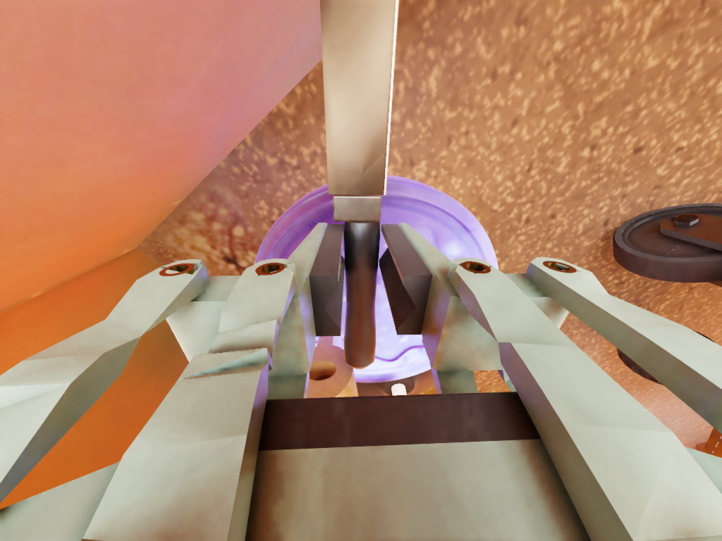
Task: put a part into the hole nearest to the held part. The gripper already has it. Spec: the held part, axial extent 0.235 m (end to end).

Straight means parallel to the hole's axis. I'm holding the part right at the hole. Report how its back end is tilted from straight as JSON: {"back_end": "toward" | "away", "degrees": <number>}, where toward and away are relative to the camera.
{"back_end": "away", "degrees": 2}
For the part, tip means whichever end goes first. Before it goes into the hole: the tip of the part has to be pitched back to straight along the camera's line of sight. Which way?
Away from the lens
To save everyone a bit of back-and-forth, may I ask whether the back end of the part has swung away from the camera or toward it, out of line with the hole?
Away
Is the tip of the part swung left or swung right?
It's swung left.
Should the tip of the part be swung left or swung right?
It should be swung right.
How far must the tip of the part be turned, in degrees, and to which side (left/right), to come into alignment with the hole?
6 degrees, right
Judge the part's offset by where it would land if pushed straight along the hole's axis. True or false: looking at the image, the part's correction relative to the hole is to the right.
False
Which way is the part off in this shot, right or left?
It's off to the right.
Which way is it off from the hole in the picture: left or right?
Right
